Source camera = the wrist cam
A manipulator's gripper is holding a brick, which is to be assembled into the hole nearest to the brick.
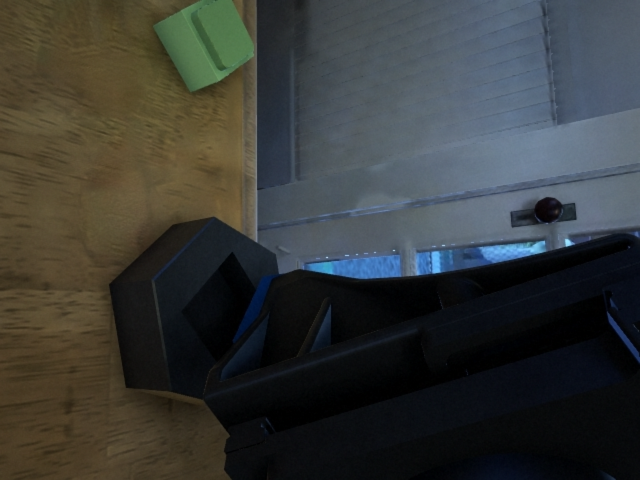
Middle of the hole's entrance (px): (230, 313)
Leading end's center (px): (267, 335)
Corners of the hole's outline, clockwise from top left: (232, 251), (272, 316), (228, 379), (180, 310)
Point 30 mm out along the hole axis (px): (288, 311)
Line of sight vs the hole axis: 45°
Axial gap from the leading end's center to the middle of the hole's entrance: 20.8 mm
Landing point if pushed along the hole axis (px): (228, 335)
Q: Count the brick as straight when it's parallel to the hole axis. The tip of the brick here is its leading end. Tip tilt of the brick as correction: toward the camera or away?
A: As correction, the tip should be tilted 8° away from the camera.
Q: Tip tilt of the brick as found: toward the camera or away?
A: As found, the tip is tilted 8° toward the camera.
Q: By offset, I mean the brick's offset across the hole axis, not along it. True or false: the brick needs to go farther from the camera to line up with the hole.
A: True
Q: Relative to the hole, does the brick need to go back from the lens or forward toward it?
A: Back from the lens, 1.1 mm.
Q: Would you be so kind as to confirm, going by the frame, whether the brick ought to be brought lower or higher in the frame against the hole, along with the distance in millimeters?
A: Higher, 8.8 mm
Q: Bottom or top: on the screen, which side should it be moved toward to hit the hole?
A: top
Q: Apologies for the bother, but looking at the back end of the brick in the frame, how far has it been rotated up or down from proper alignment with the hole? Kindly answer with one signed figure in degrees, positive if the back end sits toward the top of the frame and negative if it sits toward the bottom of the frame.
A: +4°
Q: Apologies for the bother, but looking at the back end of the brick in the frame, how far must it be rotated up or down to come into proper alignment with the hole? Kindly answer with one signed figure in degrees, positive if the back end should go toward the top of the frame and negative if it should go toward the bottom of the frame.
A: -4°
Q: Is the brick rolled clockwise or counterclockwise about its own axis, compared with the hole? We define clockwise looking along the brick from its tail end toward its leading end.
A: Counterclockwise
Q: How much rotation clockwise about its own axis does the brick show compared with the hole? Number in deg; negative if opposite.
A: -5
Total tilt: 9°
